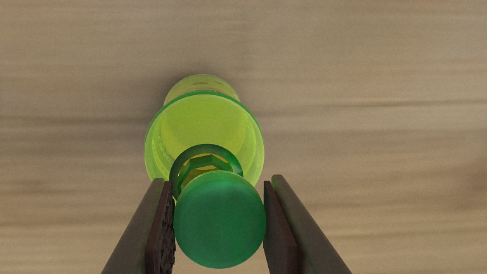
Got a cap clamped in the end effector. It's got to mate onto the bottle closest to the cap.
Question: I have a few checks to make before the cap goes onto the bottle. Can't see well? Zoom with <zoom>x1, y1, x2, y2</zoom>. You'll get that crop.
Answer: <zoom>130, 114, 290, 274</zoom>
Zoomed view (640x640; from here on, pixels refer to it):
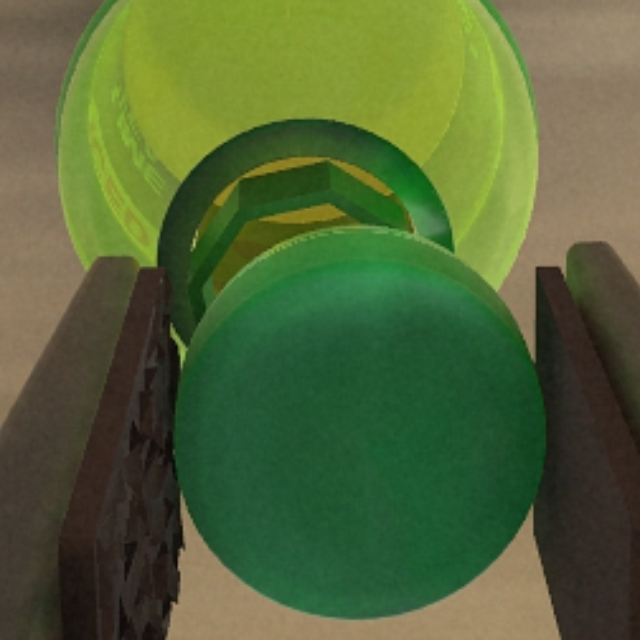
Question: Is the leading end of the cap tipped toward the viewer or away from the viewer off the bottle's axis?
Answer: Away
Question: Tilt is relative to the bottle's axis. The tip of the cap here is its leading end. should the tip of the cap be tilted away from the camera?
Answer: no
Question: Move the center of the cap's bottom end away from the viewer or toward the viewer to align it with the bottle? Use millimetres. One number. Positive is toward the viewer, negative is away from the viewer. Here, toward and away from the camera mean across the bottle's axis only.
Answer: -2
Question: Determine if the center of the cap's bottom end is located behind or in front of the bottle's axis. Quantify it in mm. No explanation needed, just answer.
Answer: In front, 2 mm
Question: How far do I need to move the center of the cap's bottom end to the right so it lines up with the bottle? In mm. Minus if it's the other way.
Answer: -4
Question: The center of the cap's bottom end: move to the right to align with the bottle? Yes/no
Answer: No
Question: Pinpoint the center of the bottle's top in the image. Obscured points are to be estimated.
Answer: [308, 305]
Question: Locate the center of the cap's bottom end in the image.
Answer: [356, 389]
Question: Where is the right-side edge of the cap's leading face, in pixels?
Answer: [524, 372]
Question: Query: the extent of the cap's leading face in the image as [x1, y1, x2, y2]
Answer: [185, 223, 523, 550]
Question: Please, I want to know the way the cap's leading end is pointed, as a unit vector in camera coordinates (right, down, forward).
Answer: [-0.09, -0.15, 0.99]
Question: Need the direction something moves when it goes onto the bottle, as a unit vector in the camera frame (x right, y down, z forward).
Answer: [-0.10, -0.22, 0.97]
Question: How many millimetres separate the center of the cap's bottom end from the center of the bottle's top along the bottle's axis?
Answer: 27 mm
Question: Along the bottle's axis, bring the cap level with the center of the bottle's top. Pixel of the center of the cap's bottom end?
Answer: [344, 287]
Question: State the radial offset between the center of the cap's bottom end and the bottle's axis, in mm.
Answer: 4 mm
